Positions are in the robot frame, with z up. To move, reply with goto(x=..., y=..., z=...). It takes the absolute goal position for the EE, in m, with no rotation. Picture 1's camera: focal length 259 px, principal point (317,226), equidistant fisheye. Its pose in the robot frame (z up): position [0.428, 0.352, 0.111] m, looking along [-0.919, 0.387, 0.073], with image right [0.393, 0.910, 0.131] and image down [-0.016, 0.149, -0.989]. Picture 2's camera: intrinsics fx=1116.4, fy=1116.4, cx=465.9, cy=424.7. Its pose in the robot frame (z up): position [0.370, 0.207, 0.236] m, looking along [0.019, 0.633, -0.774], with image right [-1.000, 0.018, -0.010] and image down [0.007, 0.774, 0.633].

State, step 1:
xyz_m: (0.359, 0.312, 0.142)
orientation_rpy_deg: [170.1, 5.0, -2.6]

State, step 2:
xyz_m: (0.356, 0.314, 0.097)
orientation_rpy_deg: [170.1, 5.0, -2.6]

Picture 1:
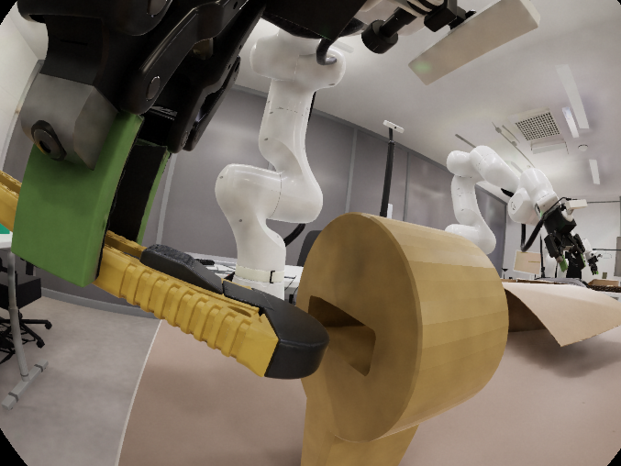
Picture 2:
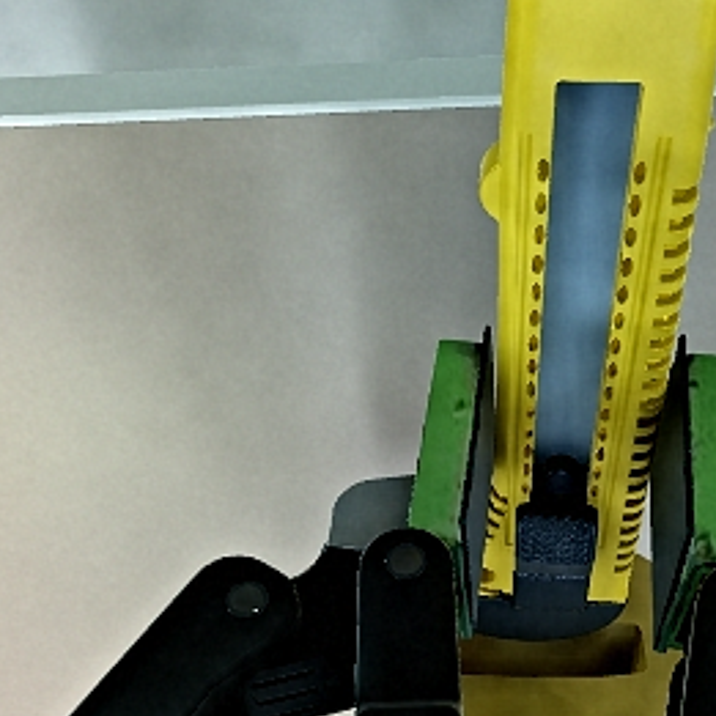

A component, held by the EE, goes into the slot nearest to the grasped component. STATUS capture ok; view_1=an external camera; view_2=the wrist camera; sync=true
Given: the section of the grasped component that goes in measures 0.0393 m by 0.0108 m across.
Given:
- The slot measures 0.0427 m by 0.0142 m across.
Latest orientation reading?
[170.1, 5.0, -2.6]

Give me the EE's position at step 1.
(0.359, 0.312, 0.142)

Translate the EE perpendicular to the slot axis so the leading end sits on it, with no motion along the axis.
goto(x=0.352, y=0.314, z=0.099)
